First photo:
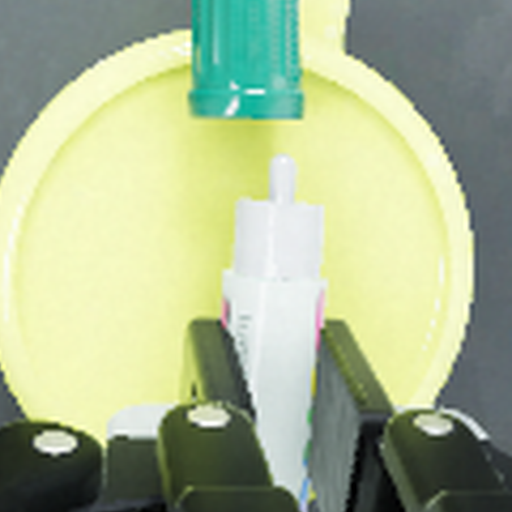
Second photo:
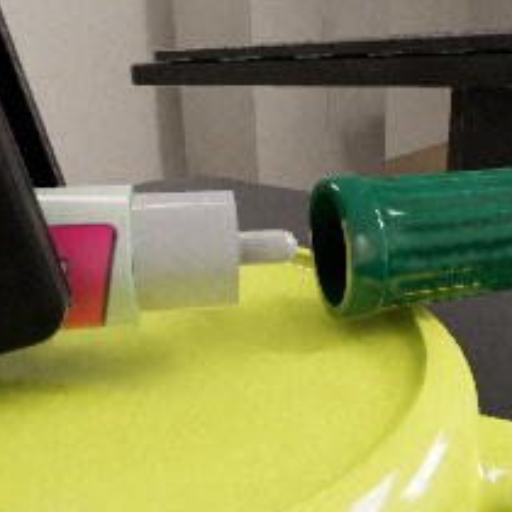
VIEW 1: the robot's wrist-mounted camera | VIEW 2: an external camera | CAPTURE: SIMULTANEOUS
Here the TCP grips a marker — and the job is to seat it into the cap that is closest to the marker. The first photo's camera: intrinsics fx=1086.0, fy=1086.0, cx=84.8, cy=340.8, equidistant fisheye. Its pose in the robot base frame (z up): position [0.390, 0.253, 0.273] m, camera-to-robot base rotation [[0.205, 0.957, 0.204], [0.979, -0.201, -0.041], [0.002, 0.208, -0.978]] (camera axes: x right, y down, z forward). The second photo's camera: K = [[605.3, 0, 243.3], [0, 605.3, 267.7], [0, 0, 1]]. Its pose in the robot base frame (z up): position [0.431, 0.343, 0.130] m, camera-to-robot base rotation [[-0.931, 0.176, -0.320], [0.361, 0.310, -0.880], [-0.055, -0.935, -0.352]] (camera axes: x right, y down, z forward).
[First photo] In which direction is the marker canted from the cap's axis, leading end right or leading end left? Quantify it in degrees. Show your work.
Leading end at (283, 154)
30 mm back along its center line: (271, 346)
If it were straight, that would be at (281, 345)
The difference has a component of 9.9 px left
At about 6.35 px/mm, that's 9.9 / 6.35 = 1.6 mm
Its rear end leans asin(1.6 / 30) = 3° that way, so its leading end points right
Answer: right, 3 deg
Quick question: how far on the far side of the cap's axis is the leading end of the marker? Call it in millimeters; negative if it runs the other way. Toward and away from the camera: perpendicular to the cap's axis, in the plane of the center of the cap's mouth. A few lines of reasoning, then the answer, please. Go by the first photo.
The first photo: leading end at (283, 154), cap at (246, 118)
The second photo: leading end at (297, 246), cap at (327, 249)
Let g be the gap along the axis, d the offset away from the first photo's camera, and s the offset to the right in the first photo
s ≈ 5.8 mm
In the first photo it looks 5.4 mm out along the axis: 1.0 g - 0.01 d = 5.4
In the second photo it looks -0.7 mm across the axis (down is positive): 0.98 d + 0.18 s = -0.7
Solving: g = 5.4 mm, d = -1.8 mm
Answer: -1.8
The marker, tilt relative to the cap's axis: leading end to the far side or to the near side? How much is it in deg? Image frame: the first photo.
far side, 3 deg
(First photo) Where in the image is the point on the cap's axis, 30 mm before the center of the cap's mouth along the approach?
(245, 308)
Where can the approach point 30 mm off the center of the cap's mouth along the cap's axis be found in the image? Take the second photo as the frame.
(90, 276)
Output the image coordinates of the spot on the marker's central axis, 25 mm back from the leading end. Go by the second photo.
(80, 256)
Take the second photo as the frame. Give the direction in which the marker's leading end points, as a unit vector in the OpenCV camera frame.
[0.99, -0.05, 0.10]
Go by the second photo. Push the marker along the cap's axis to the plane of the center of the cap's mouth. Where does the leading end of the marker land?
(341, 241)
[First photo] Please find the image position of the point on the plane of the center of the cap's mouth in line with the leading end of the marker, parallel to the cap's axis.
(284, 118)
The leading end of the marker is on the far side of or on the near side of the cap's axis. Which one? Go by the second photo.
near side
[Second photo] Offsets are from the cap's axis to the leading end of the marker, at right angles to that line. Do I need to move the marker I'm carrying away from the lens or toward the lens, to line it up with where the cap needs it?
I need to move it away from the lens.
